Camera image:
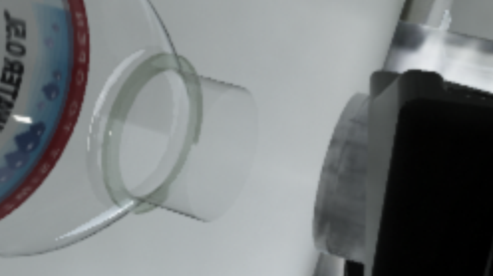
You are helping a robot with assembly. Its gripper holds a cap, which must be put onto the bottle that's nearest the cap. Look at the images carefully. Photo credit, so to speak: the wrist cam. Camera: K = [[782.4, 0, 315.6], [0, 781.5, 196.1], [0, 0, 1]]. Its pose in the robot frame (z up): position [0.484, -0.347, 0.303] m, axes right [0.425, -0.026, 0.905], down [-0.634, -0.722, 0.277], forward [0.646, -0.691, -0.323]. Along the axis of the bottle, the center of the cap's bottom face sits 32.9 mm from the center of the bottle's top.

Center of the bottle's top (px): (160, 135)
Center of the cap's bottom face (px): (341, 172)
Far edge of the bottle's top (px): (198, 146)
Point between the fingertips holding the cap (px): (395, 151)
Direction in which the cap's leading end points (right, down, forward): [-0.94, -0.25, 0.24]
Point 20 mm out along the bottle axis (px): (258, 164)
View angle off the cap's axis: 77.4°
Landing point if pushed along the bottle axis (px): (180, 125)
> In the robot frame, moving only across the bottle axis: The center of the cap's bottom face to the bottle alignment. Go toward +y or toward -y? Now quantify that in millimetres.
+y, 2 mm
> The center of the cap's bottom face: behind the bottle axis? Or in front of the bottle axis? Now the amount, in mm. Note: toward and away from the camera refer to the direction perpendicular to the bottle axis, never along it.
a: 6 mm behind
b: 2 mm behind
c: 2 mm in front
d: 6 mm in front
a
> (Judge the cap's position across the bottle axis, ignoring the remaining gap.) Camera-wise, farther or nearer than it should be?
Farther
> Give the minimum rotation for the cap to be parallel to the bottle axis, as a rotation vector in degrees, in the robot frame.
[-2, -5, 0]
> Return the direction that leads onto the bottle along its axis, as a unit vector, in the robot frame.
[0.00, 0.00, -1.00]
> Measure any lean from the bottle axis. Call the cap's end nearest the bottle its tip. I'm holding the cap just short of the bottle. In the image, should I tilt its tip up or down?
Up
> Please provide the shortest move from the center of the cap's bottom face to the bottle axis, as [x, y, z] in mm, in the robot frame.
[-6.0, 2.2, 0.0]
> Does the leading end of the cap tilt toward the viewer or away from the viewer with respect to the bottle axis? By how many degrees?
Toward, 4.9°
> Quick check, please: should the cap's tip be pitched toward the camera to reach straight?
No
